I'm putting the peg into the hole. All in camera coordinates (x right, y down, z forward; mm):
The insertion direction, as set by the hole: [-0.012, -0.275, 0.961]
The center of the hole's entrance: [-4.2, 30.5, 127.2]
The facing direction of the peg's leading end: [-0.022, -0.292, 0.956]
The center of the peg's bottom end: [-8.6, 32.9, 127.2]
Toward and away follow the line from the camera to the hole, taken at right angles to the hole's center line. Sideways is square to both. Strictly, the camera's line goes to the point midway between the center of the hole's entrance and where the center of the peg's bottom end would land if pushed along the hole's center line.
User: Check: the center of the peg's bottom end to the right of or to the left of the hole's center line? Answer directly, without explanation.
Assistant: left
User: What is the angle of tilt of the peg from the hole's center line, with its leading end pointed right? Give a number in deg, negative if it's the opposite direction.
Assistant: -1
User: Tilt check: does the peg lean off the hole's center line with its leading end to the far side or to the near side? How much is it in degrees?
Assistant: near side, 1°
